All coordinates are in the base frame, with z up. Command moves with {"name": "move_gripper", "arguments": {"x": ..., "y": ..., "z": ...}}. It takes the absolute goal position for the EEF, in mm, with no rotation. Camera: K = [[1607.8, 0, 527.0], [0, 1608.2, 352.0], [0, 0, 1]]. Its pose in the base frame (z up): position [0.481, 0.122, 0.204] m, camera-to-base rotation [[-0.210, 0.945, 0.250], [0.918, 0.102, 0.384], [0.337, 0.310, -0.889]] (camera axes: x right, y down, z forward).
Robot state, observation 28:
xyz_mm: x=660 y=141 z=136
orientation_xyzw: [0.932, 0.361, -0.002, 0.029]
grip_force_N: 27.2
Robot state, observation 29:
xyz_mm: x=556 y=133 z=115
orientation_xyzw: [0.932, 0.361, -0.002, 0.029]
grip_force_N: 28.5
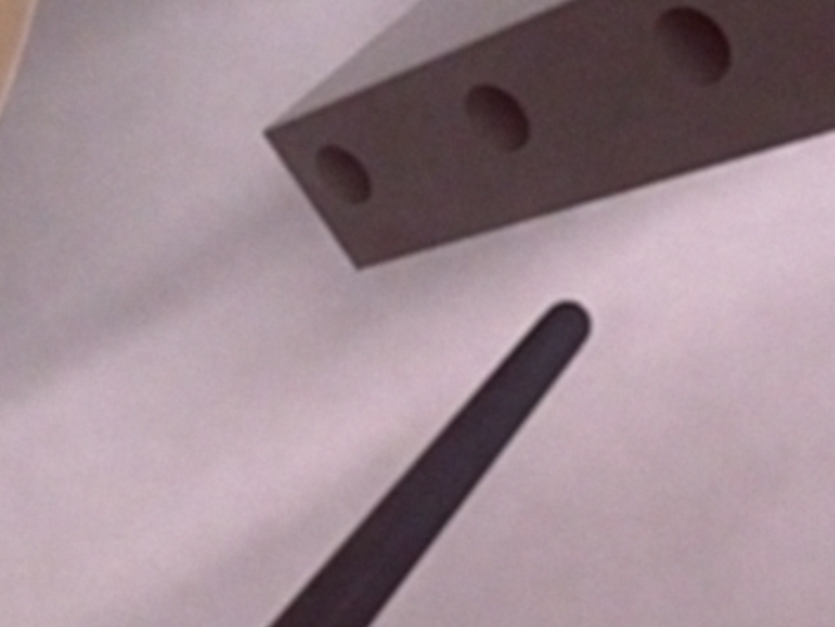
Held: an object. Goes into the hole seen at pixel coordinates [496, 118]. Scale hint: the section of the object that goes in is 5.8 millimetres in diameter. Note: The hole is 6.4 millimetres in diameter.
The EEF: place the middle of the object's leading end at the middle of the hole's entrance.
{"name": "move_gripper", "arguments": {"x": 541, "y": 122, "z": 115}}
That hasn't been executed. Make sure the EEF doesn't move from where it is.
{"name": "move_gripper", "arguments": {"x": 556, "y": 133, "z": 115}}
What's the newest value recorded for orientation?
[0.932, 0.361, -0.002, 0.029]
